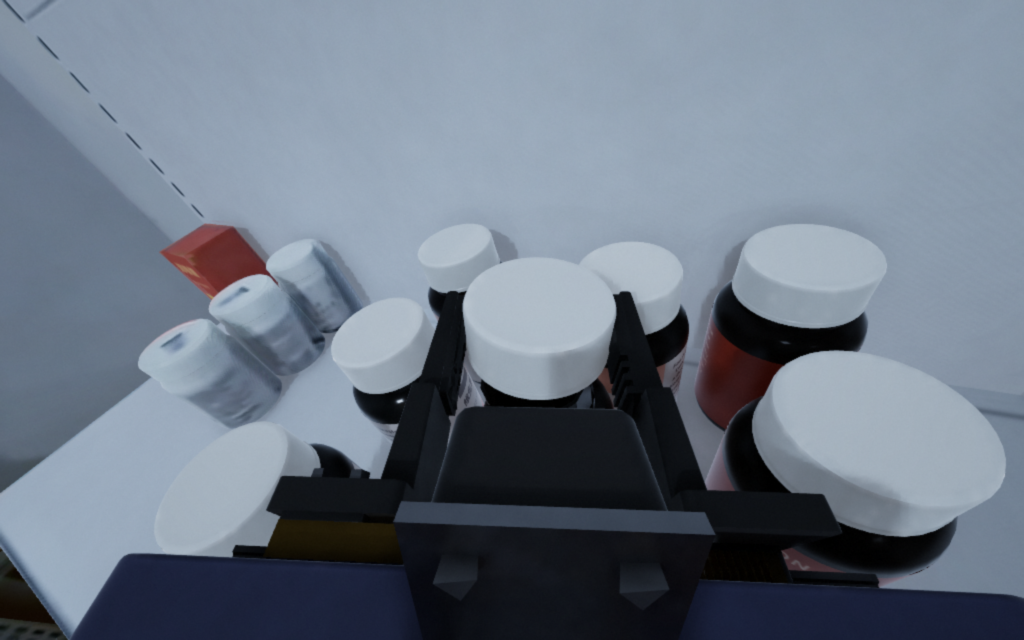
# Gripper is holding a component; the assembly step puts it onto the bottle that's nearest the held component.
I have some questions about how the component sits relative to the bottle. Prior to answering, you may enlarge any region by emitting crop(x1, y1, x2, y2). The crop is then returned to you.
crop(410, 240, 680, 510)
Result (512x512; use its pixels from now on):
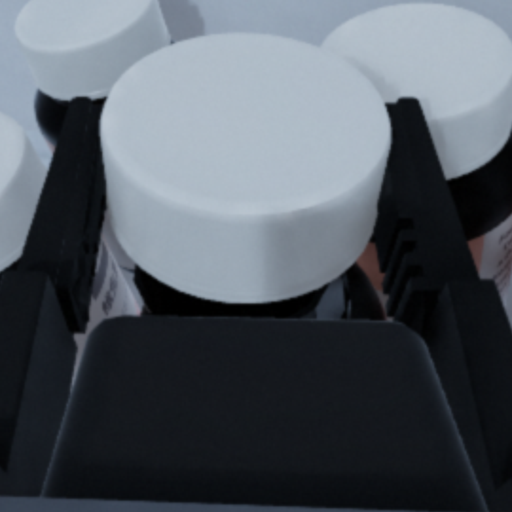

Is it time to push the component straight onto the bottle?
Not yet. Swing the component's top 11.5° left, pivoting on its lower end. Shift the component 4.1 mm left and 1.4 mm away from the camera. Then slide it straight on.

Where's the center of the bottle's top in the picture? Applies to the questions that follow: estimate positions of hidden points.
[234, 250]

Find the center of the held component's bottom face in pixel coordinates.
[240, 191]

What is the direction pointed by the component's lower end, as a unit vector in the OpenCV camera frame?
[0.02, 0.74, 0.67]

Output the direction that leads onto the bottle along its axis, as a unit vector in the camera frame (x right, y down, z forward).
[0.21, 0.70, 0.68]

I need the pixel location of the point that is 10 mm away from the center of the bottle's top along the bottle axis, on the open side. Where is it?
[225, 218]

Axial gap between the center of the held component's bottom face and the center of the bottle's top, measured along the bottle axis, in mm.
17.6 mm

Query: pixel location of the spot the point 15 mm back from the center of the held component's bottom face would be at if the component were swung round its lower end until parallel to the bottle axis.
[225, 131]

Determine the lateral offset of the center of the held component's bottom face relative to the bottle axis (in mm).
4.3 mm
